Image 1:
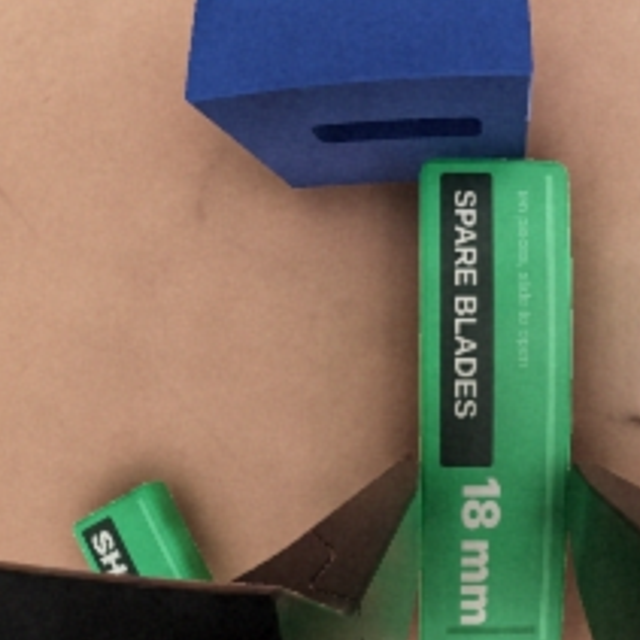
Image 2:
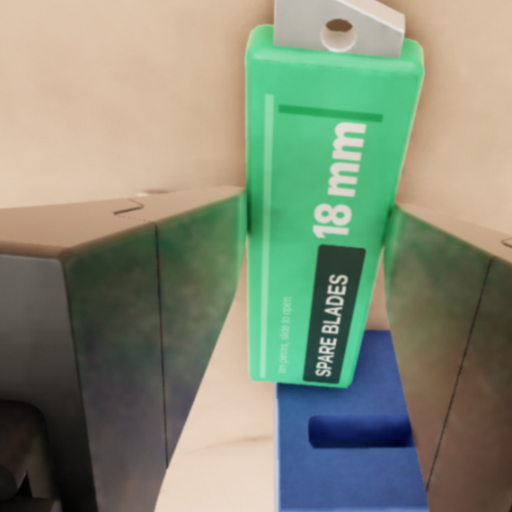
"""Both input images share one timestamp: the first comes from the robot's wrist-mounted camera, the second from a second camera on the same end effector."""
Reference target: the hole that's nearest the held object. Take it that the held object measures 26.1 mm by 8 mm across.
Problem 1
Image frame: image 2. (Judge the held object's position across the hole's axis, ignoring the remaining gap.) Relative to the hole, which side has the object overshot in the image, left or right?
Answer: Left
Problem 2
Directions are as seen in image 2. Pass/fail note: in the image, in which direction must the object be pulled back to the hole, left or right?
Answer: Right
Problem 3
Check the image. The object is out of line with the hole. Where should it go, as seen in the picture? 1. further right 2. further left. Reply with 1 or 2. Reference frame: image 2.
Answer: 1
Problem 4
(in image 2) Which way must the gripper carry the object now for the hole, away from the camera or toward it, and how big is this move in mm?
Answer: Toward the camera, 12 mm.
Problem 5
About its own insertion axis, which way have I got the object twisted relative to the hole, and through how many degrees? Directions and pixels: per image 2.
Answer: Clockwise, through 5.6 degrees.
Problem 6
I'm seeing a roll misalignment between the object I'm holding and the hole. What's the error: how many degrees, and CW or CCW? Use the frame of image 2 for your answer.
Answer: 5.6° CW
